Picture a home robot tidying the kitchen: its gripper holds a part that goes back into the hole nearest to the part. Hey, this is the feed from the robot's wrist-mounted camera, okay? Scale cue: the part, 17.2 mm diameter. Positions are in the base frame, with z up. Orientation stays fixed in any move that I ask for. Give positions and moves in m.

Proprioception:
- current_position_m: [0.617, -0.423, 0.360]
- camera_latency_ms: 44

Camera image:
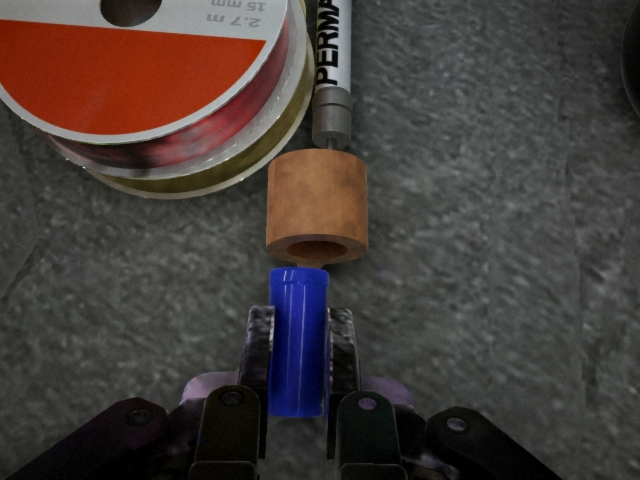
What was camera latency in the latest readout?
44 ms
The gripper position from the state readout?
[0.617, -0.423, 0.360]
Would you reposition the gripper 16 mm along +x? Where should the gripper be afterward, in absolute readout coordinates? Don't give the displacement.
[0.633, -0.423, 0.360]
